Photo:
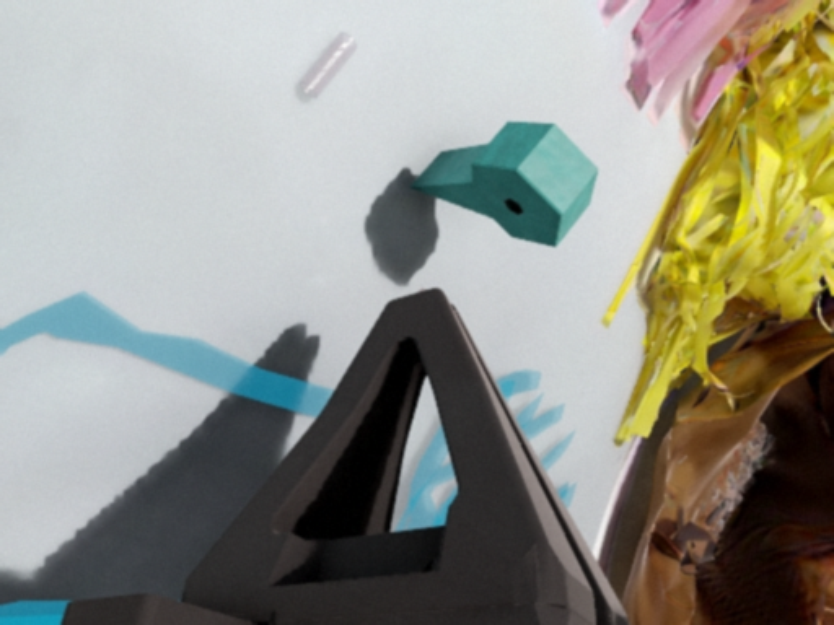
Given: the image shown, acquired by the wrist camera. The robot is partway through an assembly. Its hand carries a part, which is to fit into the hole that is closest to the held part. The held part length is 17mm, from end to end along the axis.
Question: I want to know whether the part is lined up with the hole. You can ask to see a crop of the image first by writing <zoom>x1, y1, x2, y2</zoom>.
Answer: <zoom>400, 140, 600, 340</zoom>
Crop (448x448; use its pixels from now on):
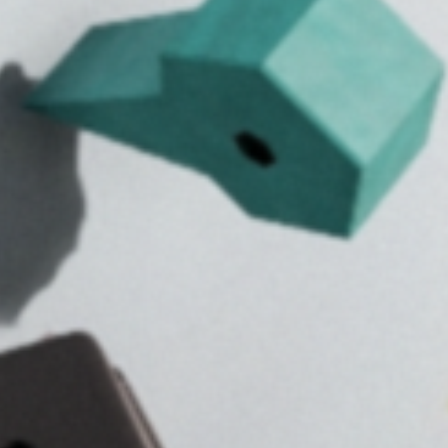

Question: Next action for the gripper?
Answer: Tilt the part's rear end 7° to the right and 12° toward the viewer, pivoting on its leading end. Move the part 2.4 mm to the right. Then slide it straight in.
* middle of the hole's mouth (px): (254, 149)
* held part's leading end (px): (62, 346)
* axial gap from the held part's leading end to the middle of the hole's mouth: 33.0 mm
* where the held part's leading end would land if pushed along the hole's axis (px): (239, 134)
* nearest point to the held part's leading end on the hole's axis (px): (79, 361)
